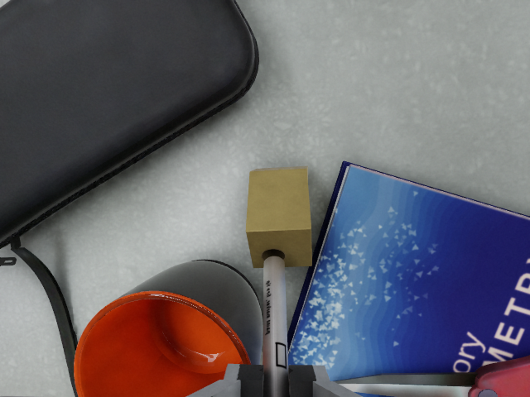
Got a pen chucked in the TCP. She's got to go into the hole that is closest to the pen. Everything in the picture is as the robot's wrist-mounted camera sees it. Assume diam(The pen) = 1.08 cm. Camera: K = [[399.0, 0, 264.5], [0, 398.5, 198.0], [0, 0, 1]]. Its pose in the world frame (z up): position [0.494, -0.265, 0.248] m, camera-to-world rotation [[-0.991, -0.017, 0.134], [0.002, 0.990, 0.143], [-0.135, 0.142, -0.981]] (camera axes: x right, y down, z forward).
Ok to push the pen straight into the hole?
No. Tilt the pen's back end 6° to the far side, pivoting on its leading end. Then guide it straight in.
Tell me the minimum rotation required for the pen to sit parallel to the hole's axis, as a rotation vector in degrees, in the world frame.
[-6, 1, -1]
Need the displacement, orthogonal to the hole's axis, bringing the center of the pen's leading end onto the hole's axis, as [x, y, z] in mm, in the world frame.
[0.4, -0.2, 0.2]
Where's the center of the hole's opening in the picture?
(273, 256)
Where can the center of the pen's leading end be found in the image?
(274, 261)
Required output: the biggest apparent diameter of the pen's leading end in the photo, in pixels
21 px
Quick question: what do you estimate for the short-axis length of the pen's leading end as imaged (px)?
14 px
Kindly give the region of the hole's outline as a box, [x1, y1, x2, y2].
[261, 249, 284, 262]
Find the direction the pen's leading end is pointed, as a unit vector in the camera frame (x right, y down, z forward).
[0.01, -0.65, 0.76]
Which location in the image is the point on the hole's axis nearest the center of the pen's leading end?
(273, 261)
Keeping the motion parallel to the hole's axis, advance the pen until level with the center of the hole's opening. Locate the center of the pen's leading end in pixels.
(274, 256)
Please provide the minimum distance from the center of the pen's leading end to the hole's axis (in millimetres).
1 mm
